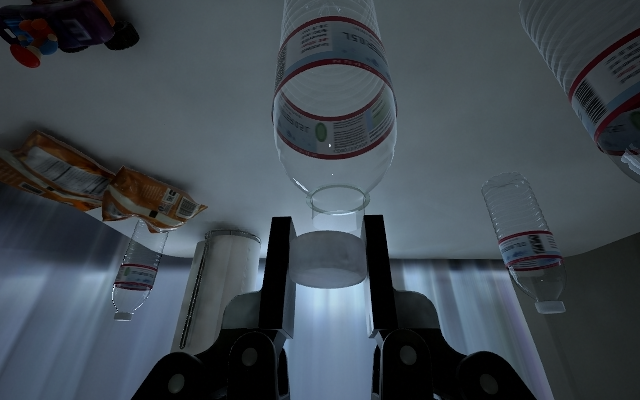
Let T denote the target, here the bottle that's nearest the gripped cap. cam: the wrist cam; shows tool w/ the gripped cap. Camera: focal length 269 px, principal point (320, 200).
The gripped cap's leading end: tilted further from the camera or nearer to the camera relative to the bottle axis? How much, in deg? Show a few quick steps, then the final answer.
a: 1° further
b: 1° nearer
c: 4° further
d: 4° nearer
If it were straight, the gripped cap would be seen about 71° from end-on
It's seen about 67° from end-on
Its tail end leans 71 - 67 = 4° nearer to the camera, so its leading end points further from the camera
Final answer: c
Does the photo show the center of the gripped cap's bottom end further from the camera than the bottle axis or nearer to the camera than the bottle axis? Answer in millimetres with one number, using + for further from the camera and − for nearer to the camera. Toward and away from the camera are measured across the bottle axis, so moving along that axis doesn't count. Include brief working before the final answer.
Leading end at (327, 247), bottle at (338, 222)
Gap along the axis ≈ 13.8 mm
Pushed straight on, it lands at (327, 213)
Its miss has a component of 8.9 px nearer to the camera
Scale that way ≈ 1.06 px/mm
Offset = 8.9 / 1.06 = 8.4 mm
Final answer: -8.4
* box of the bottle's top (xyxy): [311, 210, 365, 232]
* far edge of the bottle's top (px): (338, 232)
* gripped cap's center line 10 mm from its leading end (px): (327, 274)
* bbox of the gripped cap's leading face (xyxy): [288, 229, 366, 261]
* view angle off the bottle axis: 65°
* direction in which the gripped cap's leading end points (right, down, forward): [0.02, -0.83, 0.55]
